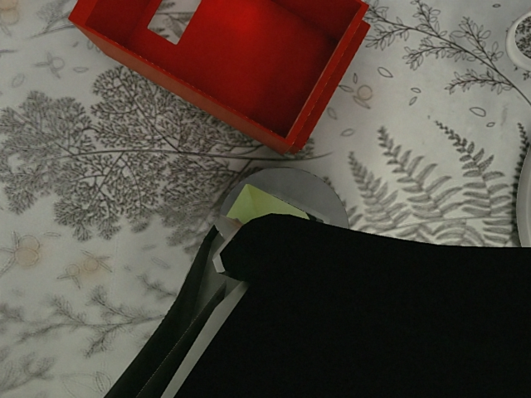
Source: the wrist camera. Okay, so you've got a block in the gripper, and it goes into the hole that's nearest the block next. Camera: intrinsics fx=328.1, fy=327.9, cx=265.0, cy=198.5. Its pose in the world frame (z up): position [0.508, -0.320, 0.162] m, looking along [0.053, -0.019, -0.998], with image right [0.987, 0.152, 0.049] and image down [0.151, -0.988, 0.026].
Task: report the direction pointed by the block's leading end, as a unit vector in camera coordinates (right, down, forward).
[-0.17, -0.41, 0.90]

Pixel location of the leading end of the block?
(258, 226)

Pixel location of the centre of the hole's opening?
(283, 234)

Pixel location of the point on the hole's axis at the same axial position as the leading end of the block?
(289, 242)

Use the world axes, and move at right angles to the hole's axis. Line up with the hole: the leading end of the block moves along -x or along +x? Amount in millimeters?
11.8 mm +x

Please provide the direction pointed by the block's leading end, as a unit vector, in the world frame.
[-0.18, 0.36, -0.91]

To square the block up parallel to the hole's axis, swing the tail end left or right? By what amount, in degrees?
7° left

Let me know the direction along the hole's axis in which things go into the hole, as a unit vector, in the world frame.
[0.00, 0.00, -1.00]

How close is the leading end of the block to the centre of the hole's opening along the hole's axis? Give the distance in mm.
Hard to tell from nearly end-on: roughly 20 to 35 mm. A look from the side would settle it.

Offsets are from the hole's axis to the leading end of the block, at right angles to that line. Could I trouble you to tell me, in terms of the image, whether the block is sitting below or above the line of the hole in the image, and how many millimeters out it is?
Above, 6.0 mm

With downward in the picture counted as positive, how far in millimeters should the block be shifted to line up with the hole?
+6.0 mm

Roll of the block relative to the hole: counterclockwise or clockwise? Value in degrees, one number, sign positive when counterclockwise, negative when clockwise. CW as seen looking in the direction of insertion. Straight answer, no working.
-2

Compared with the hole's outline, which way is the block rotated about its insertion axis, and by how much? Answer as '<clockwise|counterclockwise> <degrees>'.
clockwise 2

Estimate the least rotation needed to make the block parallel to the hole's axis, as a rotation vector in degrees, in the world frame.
[-21, -11, 0]

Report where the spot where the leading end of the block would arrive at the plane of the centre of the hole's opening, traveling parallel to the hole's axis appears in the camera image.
(257, 220)

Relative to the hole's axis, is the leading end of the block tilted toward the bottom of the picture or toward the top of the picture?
up

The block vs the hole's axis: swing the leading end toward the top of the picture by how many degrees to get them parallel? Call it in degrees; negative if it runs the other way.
-23
